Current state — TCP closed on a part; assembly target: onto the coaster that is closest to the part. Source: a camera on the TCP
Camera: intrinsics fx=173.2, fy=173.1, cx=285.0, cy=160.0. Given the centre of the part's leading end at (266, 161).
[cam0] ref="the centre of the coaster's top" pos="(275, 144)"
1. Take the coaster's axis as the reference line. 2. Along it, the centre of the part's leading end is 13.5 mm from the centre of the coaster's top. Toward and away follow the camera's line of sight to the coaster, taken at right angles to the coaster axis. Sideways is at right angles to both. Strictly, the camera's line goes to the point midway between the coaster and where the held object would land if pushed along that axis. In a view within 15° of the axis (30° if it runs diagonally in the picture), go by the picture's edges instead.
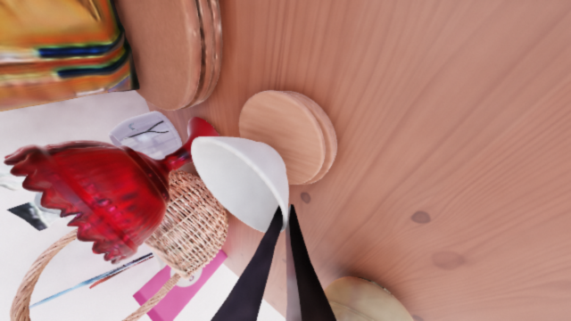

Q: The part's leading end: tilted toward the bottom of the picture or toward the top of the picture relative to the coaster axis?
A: up
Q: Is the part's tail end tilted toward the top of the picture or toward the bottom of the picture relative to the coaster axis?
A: down
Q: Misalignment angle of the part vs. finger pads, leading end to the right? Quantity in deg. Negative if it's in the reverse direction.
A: +27
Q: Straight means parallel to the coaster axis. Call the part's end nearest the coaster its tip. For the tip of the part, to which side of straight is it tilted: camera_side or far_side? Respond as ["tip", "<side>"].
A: ["tip", "camera_side"]
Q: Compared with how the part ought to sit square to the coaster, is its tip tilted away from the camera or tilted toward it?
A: Toward it
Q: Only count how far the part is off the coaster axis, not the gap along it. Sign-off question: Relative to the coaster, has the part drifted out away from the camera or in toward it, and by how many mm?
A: Out away from the camera, 8.4 mm
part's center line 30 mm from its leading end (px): (242, 184)
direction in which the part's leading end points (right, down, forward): [0.53, -0.56, 0.64]
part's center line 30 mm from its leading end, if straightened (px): (242, 182)
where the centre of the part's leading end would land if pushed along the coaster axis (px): (275, 154)
